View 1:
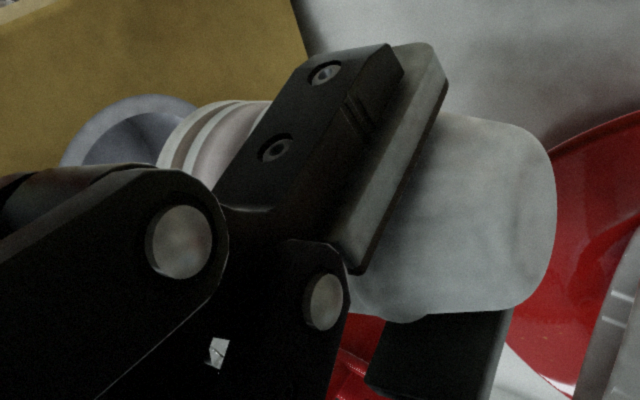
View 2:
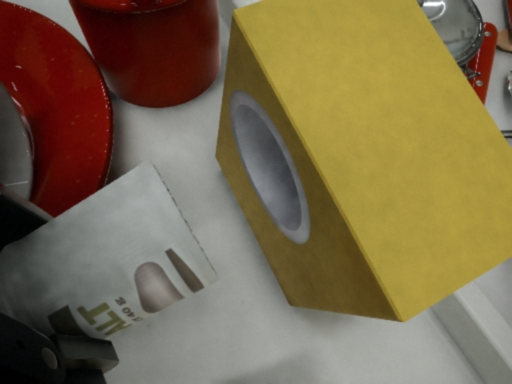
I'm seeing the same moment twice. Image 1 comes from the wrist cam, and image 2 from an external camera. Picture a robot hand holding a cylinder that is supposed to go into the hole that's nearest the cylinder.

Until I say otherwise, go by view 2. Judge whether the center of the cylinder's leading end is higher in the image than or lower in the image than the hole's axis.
lower
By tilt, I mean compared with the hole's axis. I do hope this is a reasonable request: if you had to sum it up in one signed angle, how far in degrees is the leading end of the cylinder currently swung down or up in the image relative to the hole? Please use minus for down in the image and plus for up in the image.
+5°
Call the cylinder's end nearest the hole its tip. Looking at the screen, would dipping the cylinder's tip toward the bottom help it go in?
Yes
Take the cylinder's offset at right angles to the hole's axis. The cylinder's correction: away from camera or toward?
Toward the camera.
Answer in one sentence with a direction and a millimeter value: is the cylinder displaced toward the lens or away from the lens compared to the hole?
It is displaced 2.1 mm away from the lens.
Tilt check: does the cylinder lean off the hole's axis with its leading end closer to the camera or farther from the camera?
closer
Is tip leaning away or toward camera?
toward
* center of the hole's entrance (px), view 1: (157, 198)
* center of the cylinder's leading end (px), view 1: (234, 198)
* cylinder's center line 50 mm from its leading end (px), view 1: (422, 211)
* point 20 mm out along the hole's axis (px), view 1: (201, 210)
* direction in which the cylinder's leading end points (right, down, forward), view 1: [-0.77, -0.05, 0.64]
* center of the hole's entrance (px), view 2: (265, 169)
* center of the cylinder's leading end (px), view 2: (185, 219)
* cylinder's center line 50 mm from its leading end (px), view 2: (40, 301)
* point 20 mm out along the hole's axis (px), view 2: (212, 193)
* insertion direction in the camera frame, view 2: [0.88, -0.41, 0.24]
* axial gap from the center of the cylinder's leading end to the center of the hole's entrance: 31.5 mm
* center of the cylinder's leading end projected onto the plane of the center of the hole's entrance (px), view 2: (268, 181)
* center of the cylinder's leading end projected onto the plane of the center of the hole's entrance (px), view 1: (159, 181)
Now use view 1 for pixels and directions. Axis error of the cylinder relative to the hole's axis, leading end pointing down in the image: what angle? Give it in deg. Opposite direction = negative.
6
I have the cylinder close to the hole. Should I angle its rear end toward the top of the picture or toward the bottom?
Bottom
